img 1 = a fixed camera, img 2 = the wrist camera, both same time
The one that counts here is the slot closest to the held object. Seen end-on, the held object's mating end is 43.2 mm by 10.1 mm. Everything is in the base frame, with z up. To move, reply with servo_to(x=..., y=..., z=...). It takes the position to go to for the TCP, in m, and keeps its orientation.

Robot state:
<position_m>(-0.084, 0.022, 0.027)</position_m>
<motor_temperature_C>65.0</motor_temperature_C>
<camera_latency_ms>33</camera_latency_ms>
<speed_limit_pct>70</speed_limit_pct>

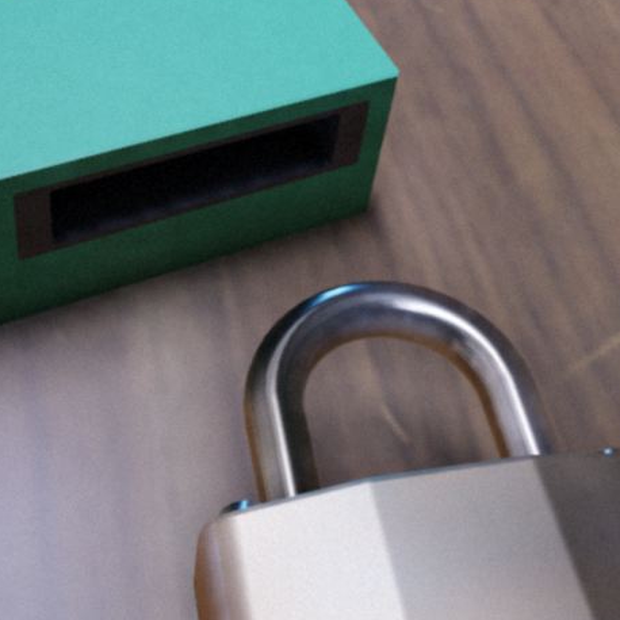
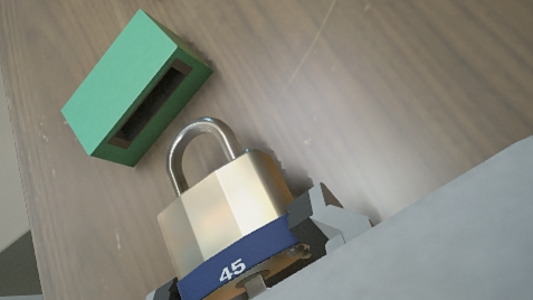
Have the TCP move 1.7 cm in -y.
servo_to(x=-0.084, y=0.005, z=0.027)
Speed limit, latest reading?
70%
